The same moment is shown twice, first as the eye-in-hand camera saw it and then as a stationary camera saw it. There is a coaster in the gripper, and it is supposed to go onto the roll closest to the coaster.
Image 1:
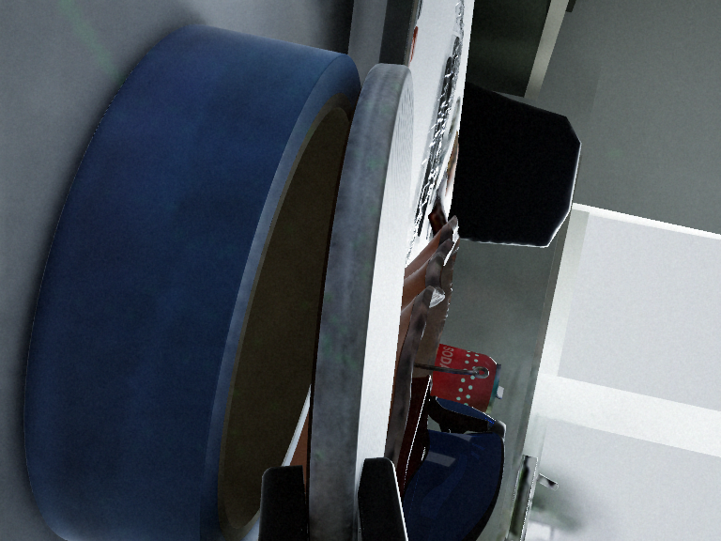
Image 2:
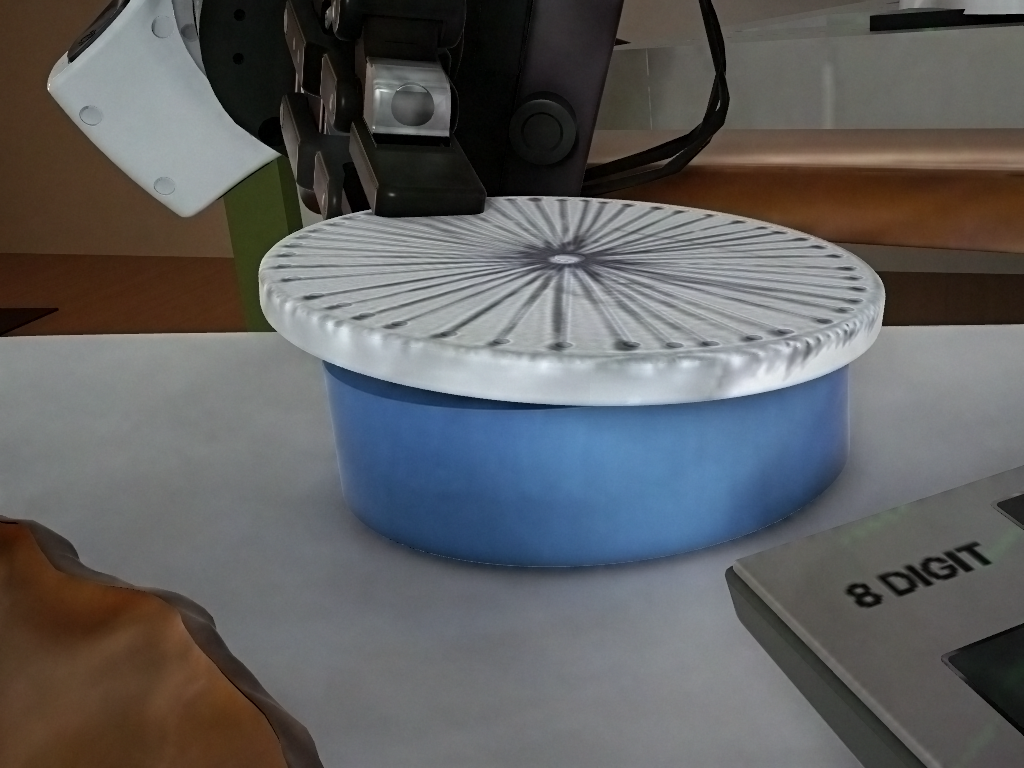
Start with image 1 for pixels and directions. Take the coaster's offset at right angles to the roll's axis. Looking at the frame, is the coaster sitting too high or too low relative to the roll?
Too high
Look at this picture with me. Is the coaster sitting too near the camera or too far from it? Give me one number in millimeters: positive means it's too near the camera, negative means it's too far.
-16.1 mm
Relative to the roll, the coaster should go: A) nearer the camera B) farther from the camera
A
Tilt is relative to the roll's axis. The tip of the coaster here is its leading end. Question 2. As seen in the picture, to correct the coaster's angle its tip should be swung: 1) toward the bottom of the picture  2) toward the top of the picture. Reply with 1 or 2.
2
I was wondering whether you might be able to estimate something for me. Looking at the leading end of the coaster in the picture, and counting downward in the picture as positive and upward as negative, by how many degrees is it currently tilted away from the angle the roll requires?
+8°
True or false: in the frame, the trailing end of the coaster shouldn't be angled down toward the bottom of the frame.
False
